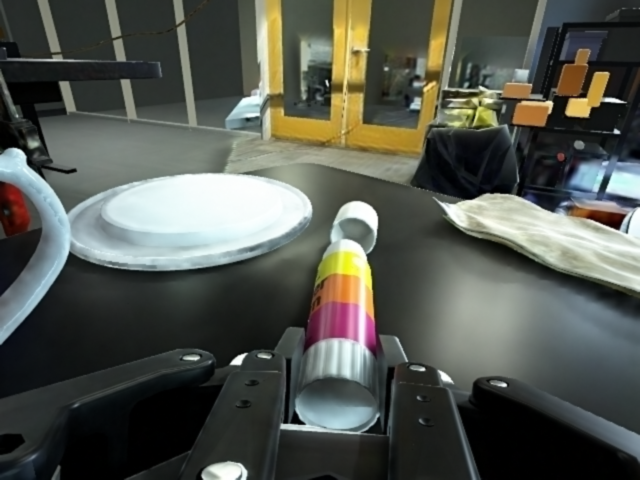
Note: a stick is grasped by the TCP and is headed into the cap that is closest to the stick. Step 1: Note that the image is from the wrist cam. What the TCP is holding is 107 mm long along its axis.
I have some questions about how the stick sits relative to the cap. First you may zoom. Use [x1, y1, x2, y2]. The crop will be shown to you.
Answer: [240, 180, 420, 360]
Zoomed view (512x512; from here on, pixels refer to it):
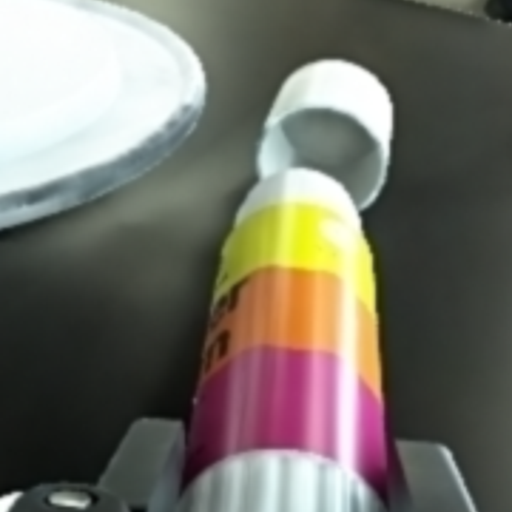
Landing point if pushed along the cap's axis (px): (312, 169)
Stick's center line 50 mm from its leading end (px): (290, 361)
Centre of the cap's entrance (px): (319, 163)
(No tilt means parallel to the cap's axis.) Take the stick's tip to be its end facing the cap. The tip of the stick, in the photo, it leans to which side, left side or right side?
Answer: left
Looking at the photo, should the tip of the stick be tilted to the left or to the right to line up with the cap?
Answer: To the right.
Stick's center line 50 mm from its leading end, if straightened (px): (259, 358)
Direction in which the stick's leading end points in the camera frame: [0.09, -0.44, 0.89]
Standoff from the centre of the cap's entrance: 24 mm
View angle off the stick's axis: 29°
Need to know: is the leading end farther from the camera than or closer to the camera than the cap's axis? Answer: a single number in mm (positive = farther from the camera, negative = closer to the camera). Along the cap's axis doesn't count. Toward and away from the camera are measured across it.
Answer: 2
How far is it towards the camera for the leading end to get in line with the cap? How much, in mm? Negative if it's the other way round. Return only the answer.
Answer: 2
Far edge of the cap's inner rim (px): (305, 215)
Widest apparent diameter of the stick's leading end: 114 px
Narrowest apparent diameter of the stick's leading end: 99 px
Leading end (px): (298, 218)
